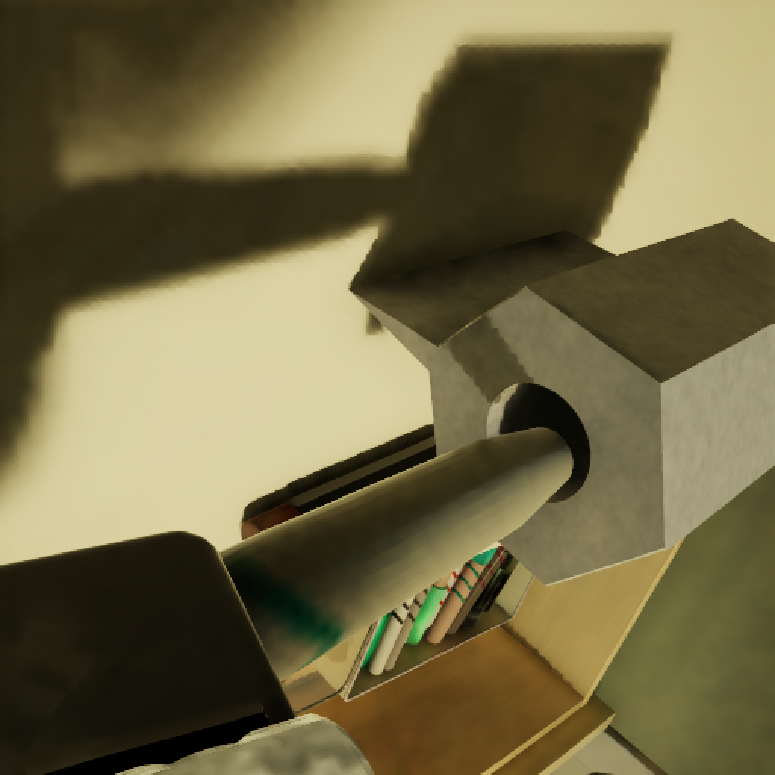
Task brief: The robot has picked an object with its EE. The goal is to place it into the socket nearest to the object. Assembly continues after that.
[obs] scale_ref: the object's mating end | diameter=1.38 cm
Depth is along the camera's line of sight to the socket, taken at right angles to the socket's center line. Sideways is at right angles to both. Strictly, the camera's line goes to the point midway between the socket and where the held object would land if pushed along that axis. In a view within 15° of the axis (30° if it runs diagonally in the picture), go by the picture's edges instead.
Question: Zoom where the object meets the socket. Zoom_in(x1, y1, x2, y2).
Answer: zoom_in(290, 280, 670, 660)
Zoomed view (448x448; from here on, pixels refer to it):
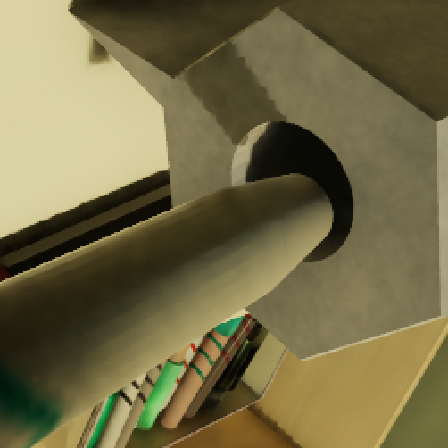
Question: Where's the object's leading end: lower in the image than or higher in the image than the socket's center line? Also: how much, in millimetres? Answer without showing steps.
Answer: Lower, 2.3 mm
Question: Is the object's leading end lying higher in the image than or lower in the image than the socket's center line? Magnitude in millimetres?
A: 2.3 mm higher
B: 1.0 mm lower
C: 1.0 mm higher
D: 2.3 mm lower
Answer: D
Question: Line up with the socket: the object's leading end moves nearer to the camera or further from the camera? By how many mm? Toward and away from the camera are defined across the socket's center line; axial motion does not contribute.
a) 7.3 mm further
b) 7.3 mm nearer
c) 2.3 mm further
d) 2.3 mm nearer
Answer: c
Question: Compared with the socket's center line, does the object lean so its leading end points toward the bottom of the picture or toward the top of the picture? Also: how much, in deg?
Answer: Down, 0.5°
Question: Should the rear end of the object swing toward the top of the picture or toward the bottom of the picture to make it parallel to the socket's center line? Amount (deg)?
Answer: Down, 0.5°
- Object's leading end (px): (303, 207)
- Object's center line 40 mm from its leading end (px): (48, 344)
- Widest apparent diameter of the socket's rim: 149 px
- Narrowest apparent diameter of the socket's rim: 112 px
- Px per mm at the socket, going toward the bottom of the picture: 8.4
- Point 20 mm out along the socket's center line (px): (181, 249)
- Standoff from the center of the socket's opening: 1.8 mm
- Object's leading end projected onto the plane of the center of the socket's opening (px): (312, 202)
